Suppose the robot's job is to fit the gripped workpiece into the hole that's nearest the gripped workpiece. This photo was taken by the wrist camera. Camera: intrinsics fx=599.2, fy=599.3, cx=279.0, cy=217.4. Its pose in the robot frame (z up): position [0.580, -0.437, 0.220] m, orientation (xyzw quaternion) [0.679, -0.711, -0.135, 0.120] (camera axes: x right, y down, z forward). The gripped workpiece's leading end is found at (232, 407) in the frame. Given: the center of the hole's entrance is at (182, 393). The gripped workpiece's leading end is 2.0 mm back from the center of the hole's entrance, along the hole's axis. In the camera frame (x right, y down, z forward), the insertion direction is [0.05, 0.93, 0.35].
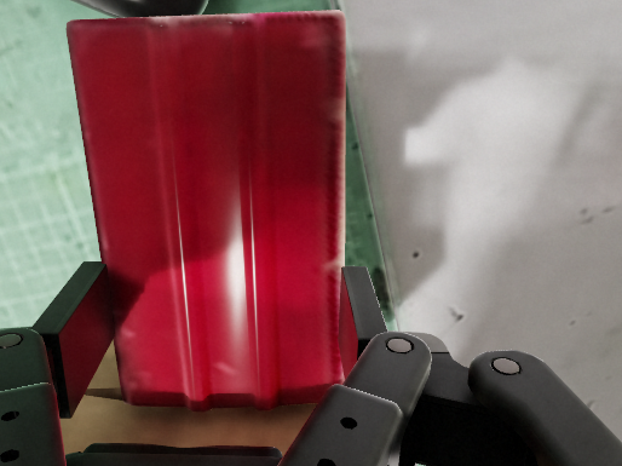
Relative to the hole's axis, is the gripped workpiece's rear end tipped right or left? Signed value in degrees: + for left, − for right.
-1
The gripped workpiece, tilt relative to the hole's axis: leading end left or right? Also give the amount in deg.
left, 1°
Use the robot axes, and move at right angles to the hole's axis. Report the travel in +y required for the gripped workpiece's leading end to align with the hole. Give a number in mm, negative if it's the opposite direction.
+15.9
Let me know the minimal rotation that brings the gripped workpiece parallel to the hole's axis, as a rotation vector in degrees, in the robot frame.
[0, 0, 1]
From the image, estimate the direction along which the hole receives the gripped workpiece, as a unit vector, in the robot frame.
[-1.00, 0.00, 0.00]
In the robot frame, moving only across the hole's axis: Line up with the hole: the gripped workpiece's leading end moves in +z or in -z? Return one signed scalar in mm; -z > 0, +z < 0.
+9.4
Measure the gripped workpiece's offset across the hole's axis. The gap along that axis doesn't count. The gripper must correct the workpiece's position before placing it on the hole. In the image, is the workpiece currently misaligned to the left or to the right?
To the right
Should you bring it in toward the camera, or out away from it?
Out away from it
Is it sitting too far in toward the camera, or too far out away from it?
Too far in toward the camera
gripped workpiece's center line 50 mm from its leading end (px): (220, 241)
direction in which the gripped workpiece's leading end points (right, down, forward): [0.04, 0.94, 0.35]
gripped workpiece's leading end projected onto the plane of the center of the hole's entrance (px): (233, 413)
